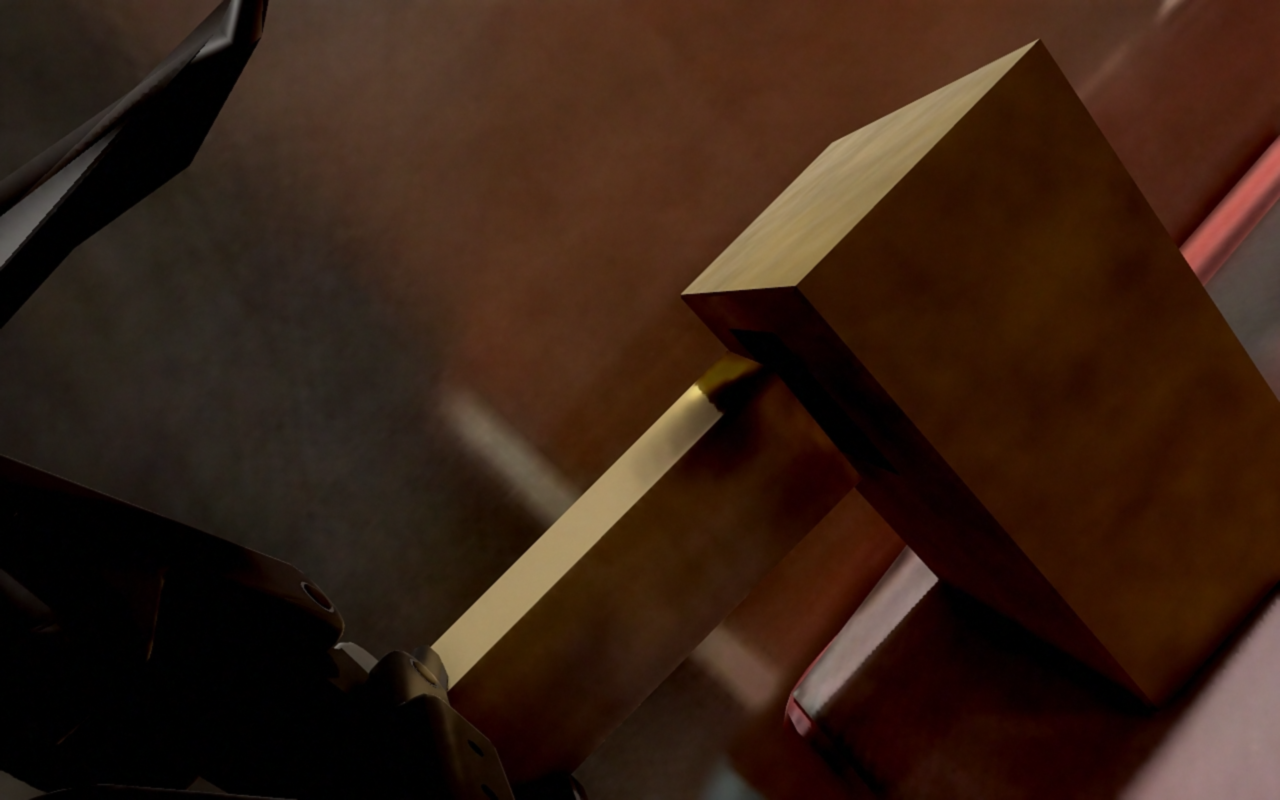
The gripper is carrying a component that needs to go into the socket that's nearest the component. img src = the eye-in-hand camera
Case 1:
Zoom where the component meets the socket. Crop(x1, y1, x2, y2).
crop(420, 120, 1100, 800)
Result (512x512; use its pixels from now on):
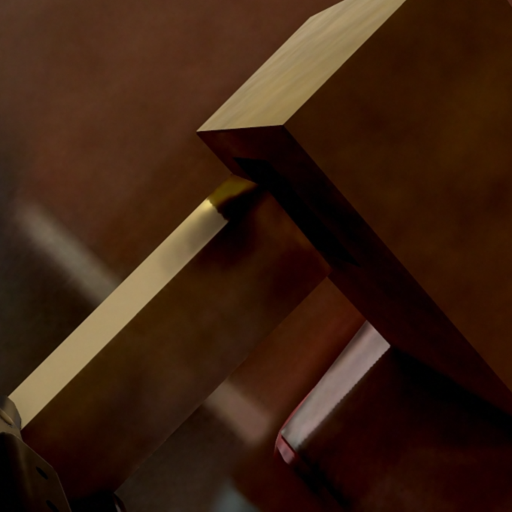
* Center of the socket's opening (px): (293, 209)
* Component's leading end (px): (282, 220)
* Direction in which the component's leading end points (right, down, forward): [0.71, -0.70, 0.04]
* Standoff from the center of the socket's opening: 3 mm
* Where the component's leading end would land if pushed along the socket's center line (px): (290, 211)

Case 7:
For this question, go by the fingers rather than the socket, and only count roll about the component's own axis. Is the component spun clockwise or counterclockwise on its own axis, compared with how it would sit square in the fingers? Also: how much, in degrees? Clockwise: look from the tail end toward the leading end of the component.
Clockwise, 17 deg

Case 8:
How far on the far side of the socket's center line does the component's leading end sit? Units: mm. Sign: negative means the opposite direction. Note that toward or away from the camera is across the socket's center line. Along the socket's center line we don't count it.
4

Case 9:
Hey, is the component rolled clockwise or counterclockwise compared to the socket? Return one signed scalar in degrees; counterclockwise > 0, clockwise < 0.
-7

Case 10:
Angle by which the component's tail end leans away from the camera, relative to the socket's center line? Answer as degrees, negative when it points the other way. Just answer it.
0

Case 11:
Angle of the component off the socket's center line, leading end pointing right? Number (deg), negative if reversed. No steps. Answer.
1
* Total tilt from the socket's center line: 1 deg
